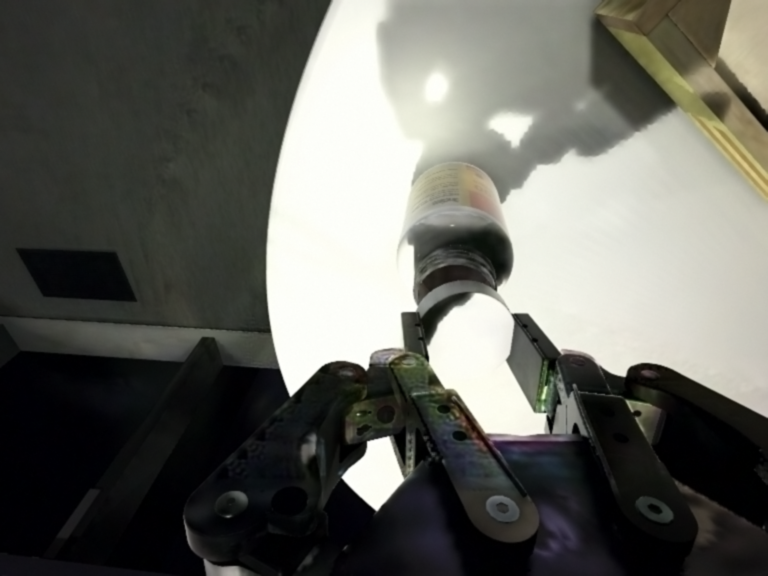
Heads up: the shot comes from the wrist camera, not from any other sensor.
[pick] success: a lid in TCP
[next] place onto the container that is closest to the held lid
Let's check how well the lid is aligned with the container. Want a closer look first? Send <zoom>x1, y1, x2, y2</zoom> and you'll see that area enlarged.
<zoom>360, 210, 540, 390</zoom>
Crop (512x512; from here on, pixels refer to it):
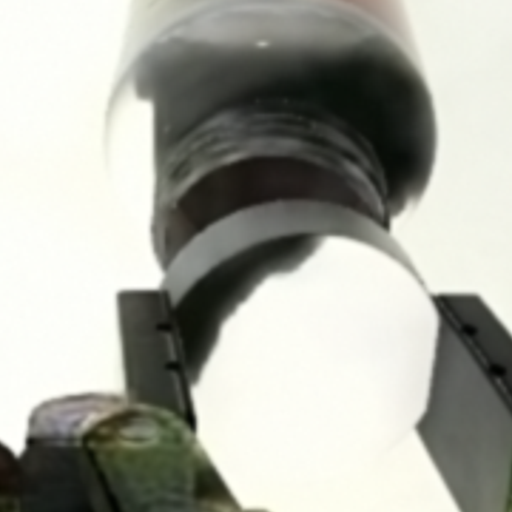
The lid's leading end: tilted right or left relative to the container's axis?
Left
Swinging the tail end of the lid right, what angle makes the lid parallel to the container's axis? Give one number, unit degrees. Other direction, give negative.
-9
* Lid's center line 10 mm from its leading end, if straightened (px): x=288, y=373
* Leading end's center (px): x=286, y=326
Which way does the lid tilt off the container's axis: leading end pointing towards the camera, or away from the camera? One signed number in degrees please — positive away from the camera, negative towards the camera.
+12
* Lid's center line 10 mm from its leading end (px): x=299, y=360
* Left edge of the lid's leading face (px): x=149, y=338
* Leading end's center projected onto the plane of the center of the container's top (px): x=284, y=266
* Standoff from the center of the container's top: 14 mm
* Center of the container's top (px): x=269, y=245
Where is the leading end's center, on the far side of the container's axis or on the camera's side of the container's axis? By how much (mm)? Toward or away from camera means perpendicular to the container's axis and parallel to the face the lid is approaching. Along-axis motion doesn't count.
Far side, 4 mm
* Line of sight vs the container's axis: 37°
